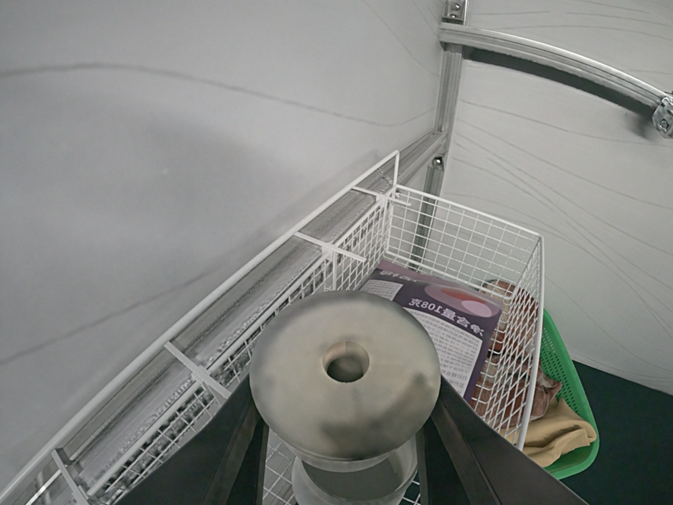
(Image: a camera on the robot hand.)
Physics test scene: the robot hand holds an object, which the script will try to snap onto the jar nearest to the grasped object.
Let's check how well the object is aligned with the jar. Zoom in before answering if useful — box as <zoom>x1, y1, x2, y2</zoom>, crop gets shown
<zoom>190, 205, 490, 505</zoom>
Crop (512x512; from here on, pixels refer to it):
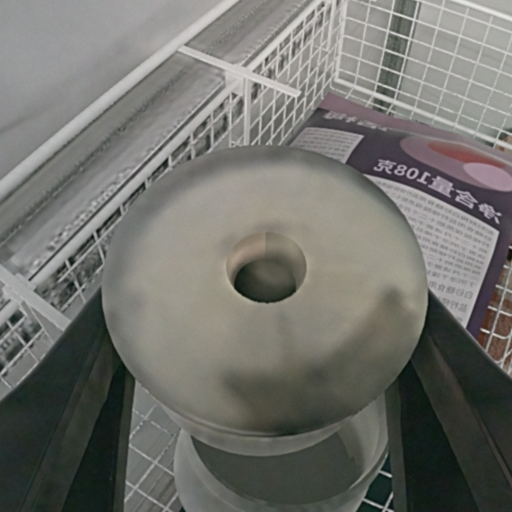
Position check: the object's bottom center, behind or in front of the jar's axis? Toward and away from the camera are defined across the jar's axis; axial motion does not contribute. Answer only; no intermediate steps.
behind
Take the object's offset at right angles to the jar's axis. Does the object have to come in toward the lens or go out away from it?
in
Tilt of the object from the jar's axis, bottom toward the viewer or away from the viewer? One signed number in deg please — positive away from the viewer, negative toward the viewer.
6
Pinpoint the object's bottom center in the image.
(261, 339)
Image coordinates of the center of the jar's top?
(293, 408)
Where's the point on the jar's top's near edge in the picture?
(275, 509)
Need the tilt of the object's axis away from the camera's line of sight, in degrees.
18°
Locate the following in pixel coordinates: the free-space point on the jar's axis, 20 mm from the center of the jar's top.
(302, 379)
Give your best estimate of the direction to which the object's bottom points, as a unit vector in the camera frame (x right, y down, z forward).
[0.00, 0.71, 0.70]
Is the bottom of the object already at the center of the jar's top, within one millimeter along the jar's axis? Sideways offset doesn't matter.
no
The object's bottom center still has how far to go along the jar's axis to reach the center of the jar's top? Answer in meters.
0.013 m
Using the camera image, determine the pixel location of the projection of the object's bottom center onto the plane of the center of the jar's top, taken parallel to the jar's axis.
(259, 361)
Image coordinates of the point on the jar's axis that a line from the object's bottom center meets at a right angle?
(298, 391)
